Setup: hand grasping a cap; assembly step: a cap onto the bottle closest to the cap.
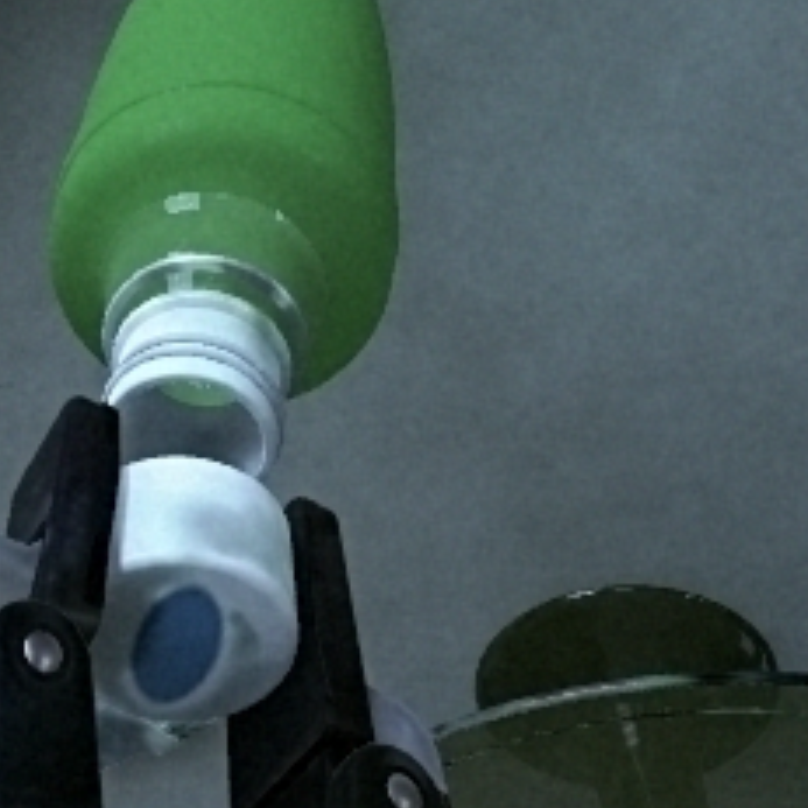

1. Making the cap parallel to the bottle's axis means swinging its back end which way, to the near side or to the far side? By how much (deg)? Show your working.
Leading end at [177, 542]
10 mm back along its center line: [177, 601]
If it were straight, that would be at [169, 601]
The difference has a component of 0.6 px to the near side
At about 5.63 px/mm, that's 0.6 / 5.63 = 0.1 mm
Its back end leans asin(0.1 / 10) = 1° that way, so its leading end points to the far side
So: Far side, 1°
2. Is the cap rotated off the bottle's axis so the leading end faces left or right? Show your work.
Leading end at [177, 542]
10 mm back along its center line: [177, 601]
If it were straight, that would be at [169, 601]
The difference has a component of 8.1 px right
At about 7.97 px/mm, that's 8.1 / 7.97 = 1.0 mm
Its back end leans asin(1.0 / 10) = 6° that way, so its leading end points left
So: Left
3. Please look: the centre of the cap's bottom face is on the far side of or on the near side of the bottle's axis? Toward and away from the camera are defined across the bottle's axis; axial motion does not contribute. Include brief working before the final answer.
Leading end at [177, 542], bottle at [188, 445]
Gap along the axis ≈ 16.7 mm
Pushed straight on, it lands at [190, 458]
Its miss has a component of 12.5 px to the far side
Scale that way ≈ 5.29 px/mm
Offset = 12.5 / 5.29 = 2.4 mm
So: Far side
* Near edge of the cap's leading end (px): [190, 456]
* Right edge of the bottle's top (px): [277, 460]
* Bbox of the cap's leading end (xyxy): [65, 455, 289, 621]
